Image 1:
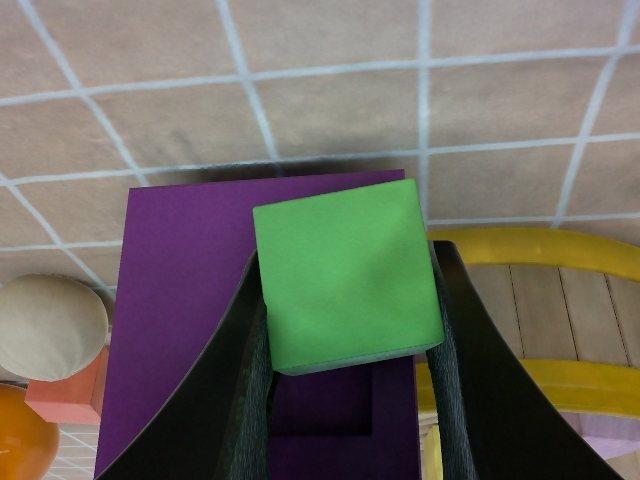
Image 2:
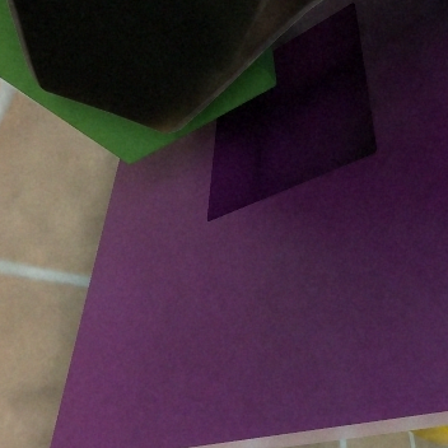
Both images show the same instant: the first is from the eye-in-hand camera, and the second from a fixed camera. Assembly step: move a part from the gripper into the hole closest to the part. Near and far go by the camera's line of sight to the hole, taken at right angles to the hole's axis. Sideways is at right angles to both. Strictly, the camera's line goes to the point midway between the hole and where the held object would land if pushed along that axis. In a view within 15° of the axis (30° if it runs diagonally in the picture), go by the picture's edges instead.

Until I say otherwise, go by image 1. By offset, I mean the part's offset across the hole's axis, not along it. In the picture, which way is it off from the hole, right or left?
right

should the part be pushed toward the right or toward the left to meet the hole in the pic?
toward the left

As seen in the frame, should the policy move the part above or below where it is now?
Below

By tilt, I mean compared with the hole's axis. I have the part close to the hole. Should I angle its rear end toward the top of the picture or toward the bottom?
Top

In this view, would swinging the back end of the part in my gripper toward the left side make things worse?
No

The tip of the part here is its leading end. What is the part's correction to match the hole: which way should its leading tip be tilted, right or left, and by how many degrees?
Right, 5 degrees

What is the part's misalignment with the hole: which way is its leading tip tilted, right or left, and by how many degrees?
Left, 5 degrees

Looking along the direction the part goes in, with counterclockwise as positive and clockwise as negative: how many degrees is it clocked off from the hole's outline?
9°
